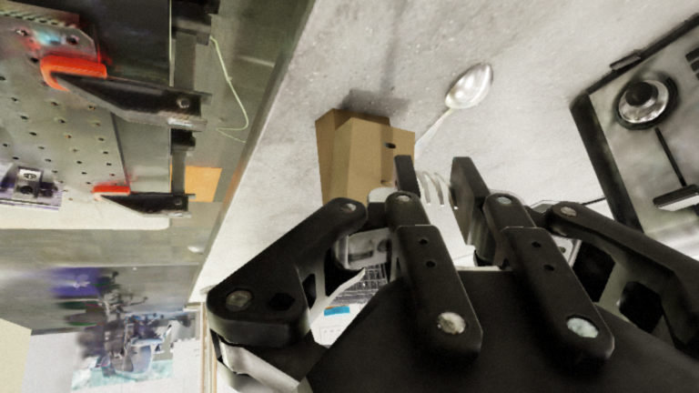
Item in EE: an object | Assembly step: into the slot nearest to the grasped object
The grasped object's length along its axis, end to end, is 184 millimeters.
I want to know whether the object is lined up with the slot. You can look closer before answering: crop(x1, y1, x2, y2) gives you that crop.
crop(340, 140, 440, 240)
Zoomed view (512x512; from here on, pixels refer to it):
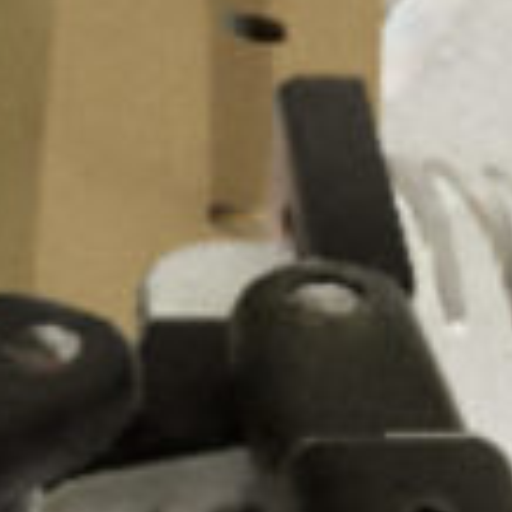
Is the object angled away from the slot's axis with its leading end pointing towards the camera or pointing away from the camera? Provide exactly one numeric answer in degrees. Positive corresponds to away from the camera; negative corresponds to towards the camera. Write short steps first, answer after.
If it were straight, the object would be seen about 31° from end-on
It's seen about 7° from end-on
Its back end leans 31 - 7 = 24° towards the camera, so its leading end points away from the camera
Answer: 24
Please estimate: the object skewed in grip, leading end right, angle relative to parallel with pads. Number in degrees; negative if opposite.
-2
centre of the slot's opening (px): [242, 221]
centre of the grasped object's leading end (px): [240, 232]
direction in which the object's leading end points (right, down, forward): [-0.02, 0.01, 1.00]
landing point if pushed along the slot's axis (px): [237, 233]
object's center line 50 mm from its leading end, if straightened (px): [407, 176]
